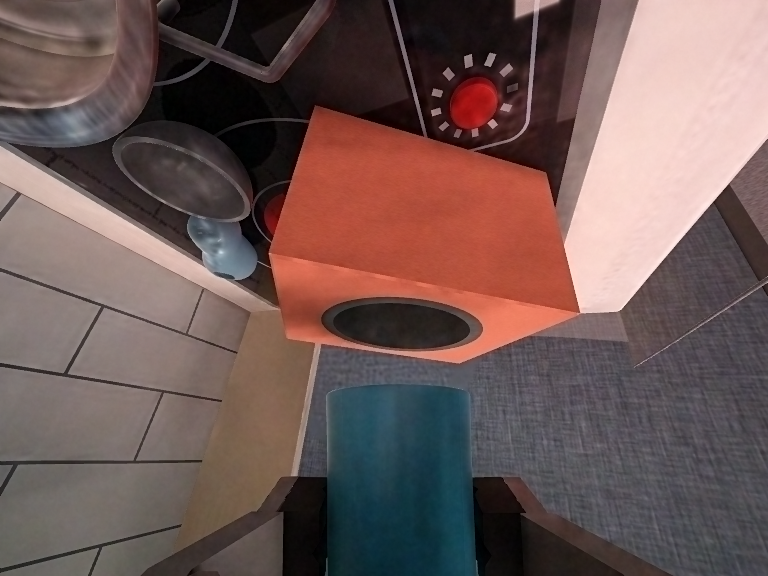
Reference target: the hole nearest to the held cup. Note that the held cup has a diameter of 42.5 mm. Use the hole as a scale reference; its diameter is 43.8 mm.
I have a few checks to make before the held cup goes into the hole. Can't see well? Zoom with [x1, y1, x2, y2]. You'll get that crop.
[170, 196, 550, 576]
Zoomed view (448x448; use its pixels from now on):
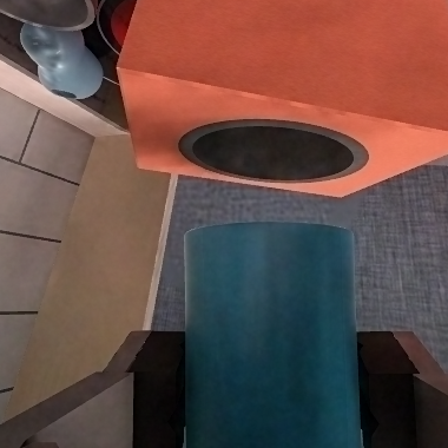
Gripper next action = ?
Swing the held cup's back end 5 degrees left, pivoting on its leading end. Shift the held cup 0.25 cm toward the camera. Then slide it straight in.
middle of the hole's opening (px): (271, 158)
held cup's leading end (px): (268, 235)
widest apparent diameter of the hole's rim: 161 px
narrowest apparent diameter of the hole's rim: 53 px
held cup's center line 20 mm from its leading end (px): (270, 327)
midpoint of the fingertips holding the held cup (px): (270, 358)
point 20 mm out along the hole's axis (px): (266, 234)
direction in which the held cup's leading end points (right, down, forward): [0.00, -0.88, 0.47]
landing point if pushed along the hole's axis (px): (272, 161)
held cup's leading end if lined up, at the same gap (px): (266, 234)
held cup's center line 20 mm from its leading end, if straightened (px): (262, 327)
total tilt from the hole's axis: 5 degrees
